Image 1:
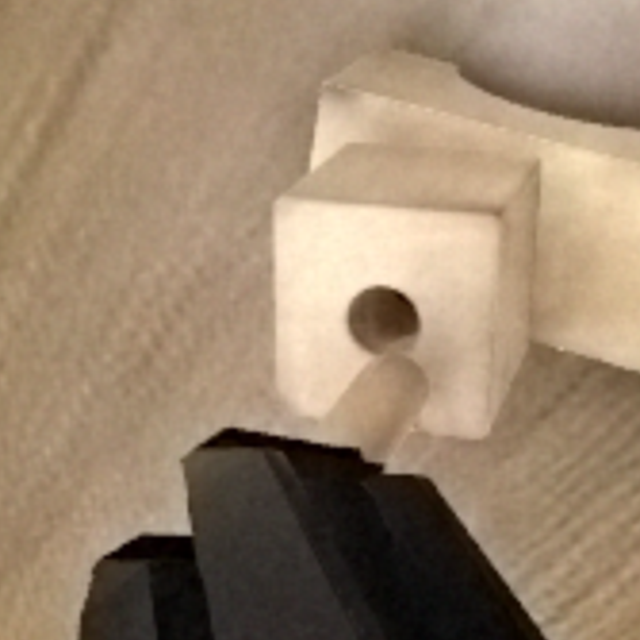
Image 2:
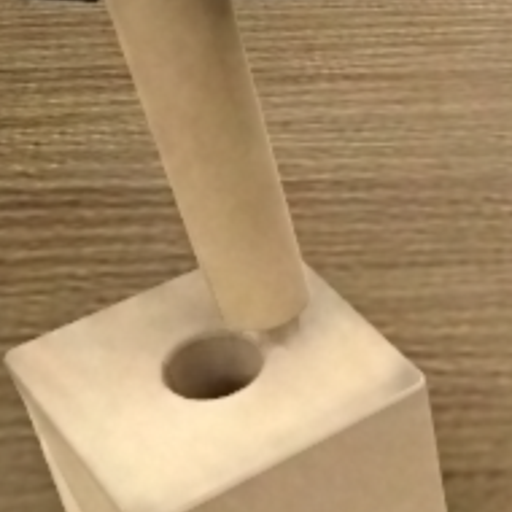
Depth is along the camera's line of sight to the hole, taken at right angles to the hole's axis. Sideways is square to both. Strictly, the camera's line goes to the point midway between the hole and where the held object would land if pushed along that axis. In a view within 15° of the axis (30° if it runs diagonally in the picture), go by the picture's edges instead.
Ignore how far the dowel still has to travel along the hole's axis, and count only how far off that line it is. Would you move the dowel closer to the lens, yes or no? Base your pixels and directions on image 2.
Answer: Yes
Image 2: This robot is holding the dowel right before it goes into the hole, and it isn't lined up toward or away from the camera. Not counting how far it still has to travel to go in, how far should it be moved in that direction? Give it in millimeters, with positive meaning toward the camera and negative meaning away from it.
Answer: +4.4 mm
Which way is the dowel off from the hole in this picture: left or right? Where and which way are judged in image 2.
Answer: right
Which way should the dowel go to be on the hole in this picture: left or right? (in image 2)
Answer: left
